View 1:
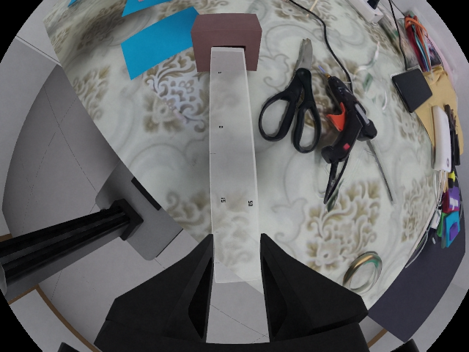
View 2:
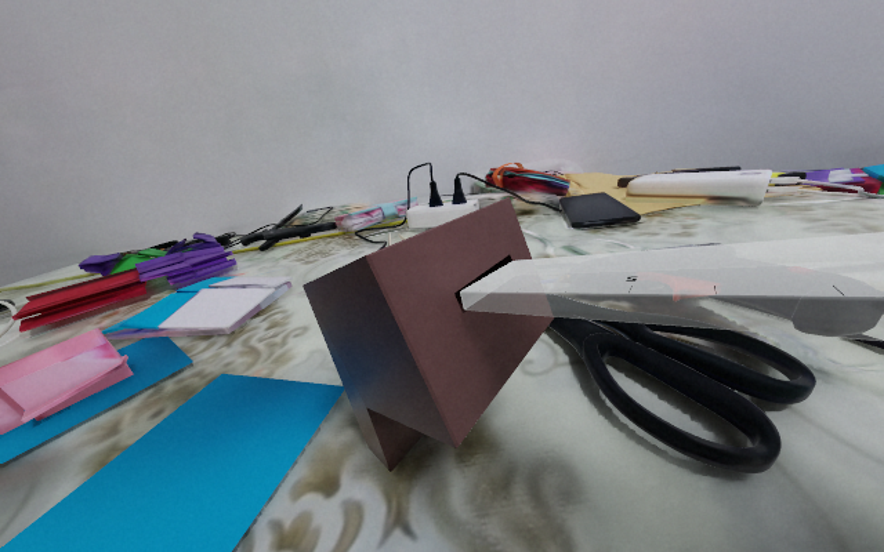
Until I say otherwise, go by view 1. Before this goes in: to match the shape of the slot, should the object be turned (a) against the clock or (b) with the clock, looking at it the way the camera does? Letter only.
a

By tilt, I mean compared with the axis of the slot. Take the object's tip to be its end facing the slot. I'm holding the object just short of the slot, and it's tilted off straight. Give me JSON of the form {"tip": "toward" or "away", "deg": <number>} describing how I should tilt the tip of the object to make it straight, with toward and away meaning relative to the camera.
{"tip": "away", "deg": 8.4}

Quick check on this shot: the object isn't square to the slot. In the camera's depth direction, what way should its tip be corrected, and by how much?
Away from the camera, 8.4°

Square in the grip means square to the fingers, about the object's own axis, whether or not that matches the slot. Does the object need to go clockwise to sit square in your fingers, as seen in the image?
No

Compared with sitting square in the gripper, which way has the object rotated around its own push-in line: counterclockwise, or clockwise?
It has rotated clockwise, by 6.7 degrees.

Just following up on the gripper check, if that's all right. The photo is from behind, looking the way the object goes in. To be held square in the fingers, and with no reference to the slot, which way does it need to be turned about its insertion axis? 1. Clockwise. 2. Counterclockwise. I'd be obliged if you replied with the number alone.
2

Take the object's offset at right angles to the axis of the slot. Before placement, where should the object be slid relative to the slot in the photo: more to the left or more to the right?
It should be slid more to the right.

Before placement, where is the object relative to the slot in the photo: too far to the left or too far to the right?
It's too far to the left.
